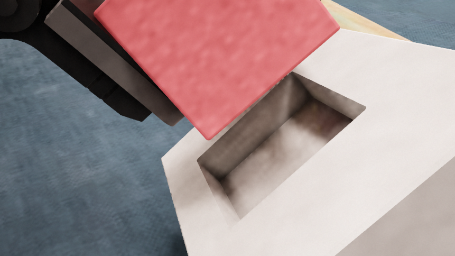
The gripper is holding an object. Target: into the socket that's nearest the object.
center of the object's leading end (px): (260, 79)
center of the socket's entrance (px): (265, 138)
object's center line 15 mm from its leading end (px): (220, 32)
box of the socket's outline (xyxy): [196, 70, 367, 229]
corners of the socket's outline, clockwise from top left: (196, 159), (292, 70), (367, 107), (229, 229)
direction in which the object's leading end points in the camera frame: [0.67, 0.72, 0.19]
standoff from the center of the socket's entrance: 10.4 mm
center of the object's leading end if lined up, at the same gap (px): (239, 110)
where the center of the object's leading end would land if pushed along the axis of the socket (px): (284, 108)
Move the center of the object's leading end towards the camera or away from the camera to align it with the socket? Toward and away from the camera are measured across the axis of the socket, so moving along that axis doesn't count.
towards
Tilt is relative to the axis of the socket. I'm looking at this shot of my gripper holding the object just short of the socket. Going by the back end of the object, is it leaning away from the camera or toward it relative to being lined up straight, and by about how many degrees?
Away from the camera, 13°
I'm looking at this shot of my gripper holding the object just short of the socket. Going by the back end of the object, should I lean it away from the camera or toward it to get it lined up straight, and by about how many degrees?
Toward the camera, 13°
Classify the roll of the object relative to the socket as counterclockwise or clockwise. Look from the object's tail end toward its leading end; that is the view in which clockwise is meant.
clockwise
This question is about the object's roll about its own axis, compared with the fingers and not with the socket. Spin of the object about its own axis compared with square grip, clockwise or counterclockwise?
counterclockwise
